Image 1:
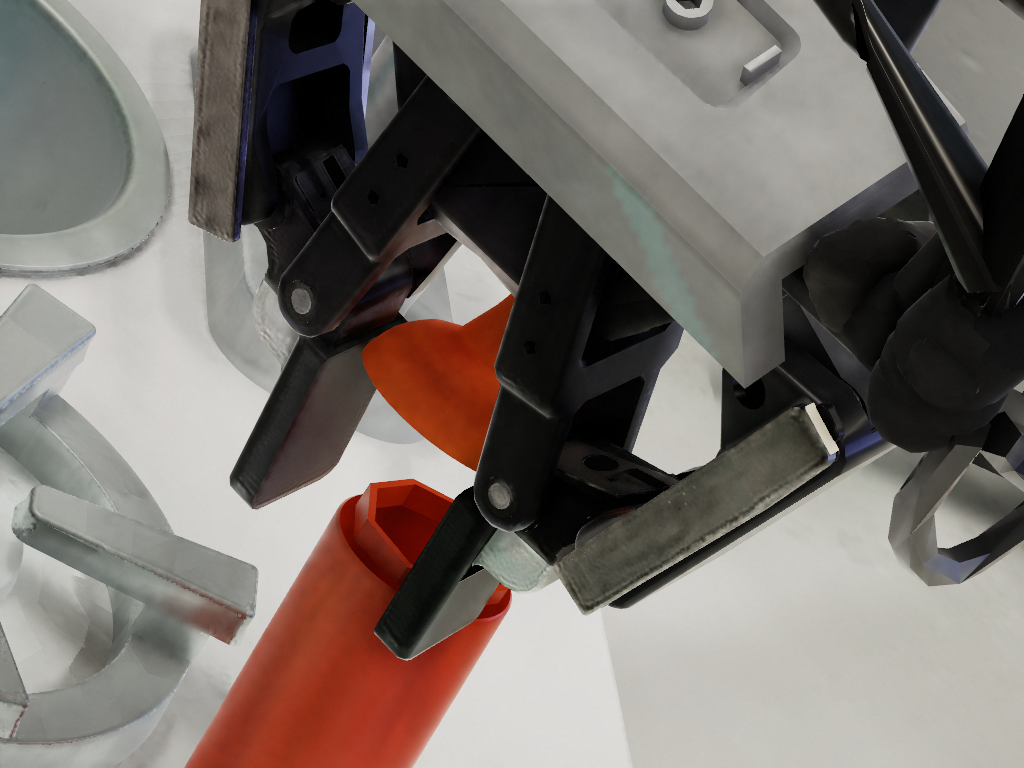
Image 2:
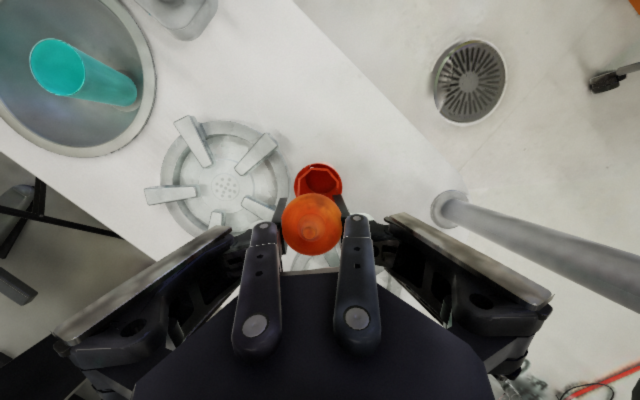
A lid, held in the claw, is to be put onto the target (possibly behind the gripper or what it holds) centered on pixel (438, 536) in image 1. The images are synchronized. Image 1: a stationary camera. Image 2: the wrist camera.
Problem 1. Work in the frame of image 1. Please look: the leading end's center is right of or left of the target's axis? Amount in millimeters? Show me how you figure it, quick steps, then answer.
Leading end at (447, 415), target at (438, 536)
Gap along the axis ≈ 26.9 mm
Pushed straight on, it lands at (365, 533)
Its miss has a component of 61.7 px left
Scale that way ≈ 5.91 px/mm
Offset = 61.7 / 5.91 = 10.4 mm
So: 10.4 mm left
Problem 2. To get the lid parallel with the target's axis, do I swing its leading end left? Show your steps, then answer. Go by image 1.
Leading end at (447, 415)
10 mm back along its center line: (484, 371)
If it were straight, that would be at (478, 371)
The difference has a component of 4.8 px right
At about 6.13 px/mm, that's 4.8 / 6.13 = 0.8 mm
Its rear end leans asin(0.8 / 10) = 5° that way, so its leading end points left
So: no
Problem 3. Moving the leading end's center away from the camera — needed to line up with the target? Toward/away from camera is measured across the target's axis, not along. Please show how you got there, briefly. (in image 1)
Leading end at (447, 415), target at (438, 536)
Gap along the axis ≈ 26.9 mm
Pushed straight on, it lands at (365, 533)
Its miss has a component of 39.2 px toward the camera
Scale that way ≈ 2.9 px/mm
Offset = 39.2 / 2.9 = 13.5 mm
So: yes
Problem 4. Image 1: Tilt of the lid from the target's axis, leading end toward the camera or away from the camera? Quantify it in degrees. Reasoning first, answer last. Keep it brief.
If it were straight, the lid would be seen about 63° from end-on
It's seen about 71° from end-on
Its rear end leans 71 - 63 = 8° away from the camera, so its leading end points toward the camera
So: 8° toward
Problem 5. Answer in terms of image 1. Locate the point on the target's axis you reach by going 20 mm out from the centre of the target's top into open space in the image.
(498, 451)
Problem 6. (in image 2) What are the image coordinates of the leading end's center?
(312, 224)
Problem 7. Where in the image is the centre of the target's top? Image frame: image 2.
(318, 188)
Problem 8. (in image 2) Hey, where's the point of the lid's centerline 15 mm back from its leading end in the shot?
(312, 228)
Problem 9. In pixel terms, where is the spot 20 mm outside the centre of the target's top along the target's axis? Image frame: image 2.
(318, 193)
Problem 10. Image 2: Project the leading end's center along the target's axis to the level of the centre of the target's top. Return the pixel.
(312, 212)
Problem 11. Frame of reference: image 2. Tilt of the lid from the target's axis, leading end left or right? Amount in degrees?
1° left
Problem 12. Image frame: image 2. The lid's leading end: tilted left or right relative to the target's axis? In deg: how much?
1° left
